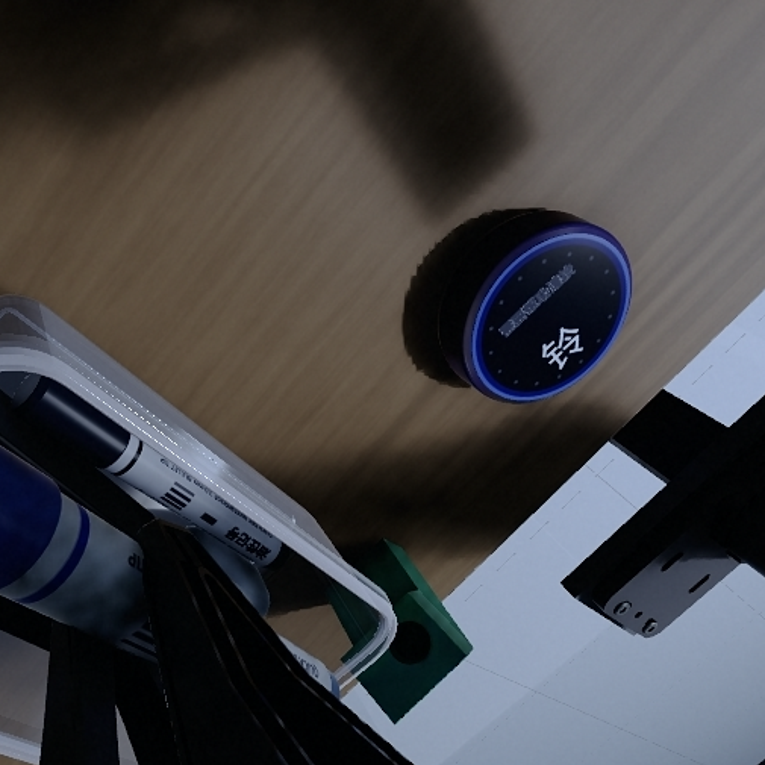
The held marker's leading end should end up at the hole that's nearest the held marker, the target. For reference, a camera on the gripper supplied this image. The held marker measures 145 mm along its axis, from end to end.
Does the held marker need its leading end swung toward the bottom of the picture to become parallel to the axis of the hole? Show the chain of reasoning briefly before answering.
Leading end at (314, 698)
50 mm back along its center line: (208, 641)
If it were straight, that would be at (234, 746)
The difference has a component of 98.2 px toward the top of the picture
At about 5.49 px/mm, that's 98.2 / 5.49 = 17.9 mm
Its rear end leans asin(17.9 / 50) = 21° that way, so its leading end points toward the bottom of the picture
=> no

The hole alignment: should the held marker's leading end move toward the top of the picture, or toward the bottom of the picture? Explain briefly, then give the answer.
Leading end at (314, 698), hole at (409, 642)
Gap along the axis ≈ 117.9 mm
Pushed straight in, it lands at (401, 645)
Its miss has a component of 3.4 px toward the bottom of the picture
Scale that way ≈ 2.61 px/mm
Offset = 3.4 / 2.61 = 1.3 mm
=> up

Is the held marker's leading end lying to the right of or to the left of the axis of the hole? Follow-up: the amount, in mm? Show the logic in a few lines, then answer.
Leading end at (314, 698), hole at (409, 642)
Gap along the axis ≈ 117.9 mm
Pushed straight in, it lands at (401, 645)
Its miss has a component of 7.9 px to the left
Scale that way ≈ 2.47 px/mm
Offset = 7.9 / 2.47 = 3.2 mm
=> 3.2 mm left
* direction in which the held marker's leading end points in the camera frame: [0.52, 0.55, 0.65]
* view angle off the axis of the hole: 12°
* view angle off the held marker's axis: 28°
